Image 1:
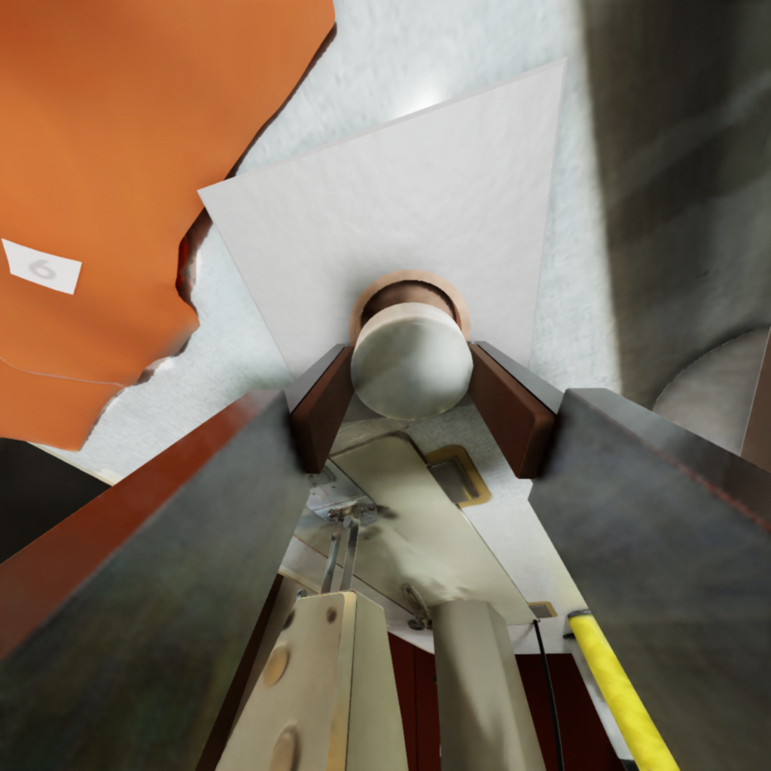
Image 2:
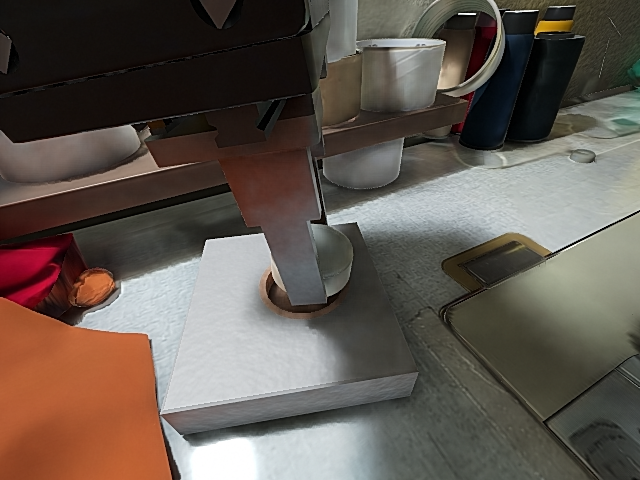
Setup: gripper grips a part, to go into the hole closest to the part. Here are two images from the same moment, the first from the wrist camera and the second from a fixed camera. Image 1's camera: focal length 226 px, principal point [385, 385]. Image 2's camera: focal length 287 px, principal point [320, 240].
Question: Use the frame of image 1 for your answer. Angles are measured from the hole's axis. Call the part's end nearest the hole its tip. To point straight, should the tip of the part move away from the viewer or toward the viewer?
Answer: away
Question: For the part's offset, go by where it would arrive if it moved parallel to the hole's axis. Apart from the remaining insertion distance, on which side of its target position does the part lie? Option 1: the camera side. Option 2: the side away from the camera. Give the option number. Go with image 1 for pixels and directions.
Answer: 2
